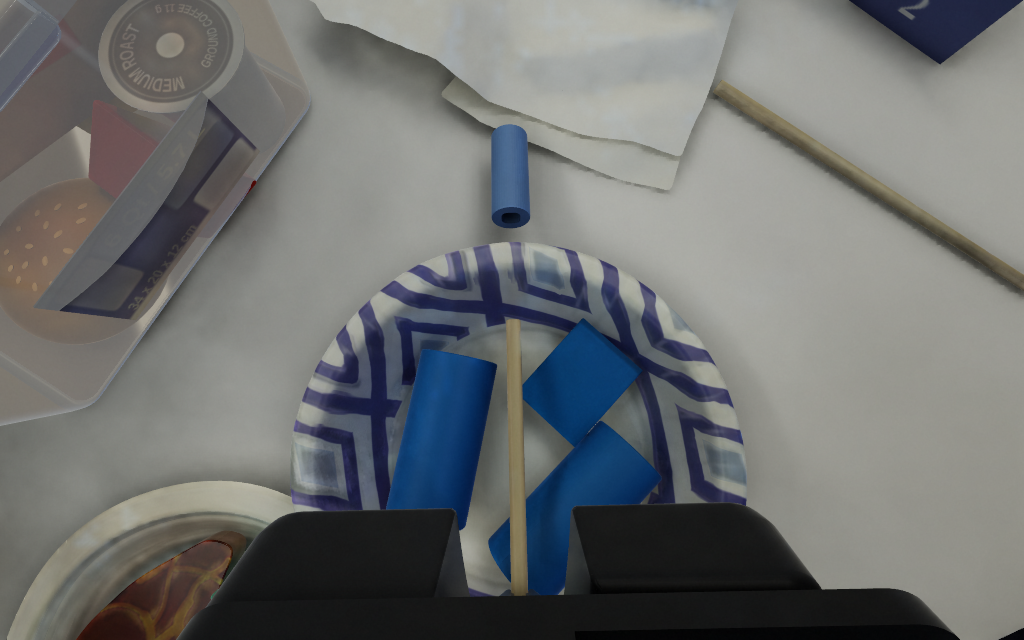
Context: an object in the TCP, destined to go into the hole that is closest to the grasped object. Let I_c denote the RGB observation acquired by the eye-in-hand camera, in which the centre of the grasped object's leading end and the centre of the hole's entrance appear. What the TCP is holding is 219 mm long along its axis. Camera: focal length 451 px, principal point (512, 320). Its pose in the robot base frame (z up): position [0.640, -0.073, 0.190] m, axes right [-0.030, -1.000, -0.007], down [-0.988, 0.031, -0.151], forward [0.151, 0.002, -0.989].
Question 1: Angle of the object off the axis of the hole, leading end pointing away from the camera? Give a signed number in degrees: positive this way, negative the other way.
-1.5
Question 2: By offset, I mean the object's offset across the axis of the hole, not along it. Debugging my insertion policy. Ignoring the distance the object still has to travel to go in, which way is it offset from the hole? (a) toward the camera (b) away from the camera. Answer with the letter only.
b
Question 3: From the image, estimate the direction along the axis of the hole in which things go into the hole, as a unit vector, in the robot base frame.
[0.98, -0.01, -0.20]
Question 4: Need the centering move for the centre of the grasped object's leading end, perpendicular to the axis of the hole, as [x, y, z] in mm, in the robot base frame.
[0.7, 0.1, 3.2]
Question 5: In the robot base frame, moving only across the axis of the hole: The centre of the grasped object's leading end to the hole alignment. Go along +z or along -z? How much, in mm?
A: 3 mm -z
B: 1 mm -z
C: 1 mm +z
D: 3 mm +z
D
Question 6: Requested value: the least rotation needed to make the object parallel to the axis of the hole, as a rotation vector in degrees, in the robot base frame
[0, 1, 0]
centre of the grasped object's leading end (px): (513, 321)
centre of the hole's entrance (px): (510, 218)
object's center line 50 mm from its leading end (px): (516, 467)
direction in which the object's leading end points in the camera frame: [-0.02, -0.95, 0.32]
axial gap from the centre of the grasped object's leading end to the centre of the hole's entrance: 41 mm
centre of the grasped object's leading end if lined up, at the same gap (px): (513, 317)
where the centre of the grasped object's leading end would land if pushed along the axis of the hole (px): (511, 222)
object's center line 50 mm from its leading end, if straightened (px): (516, 467)
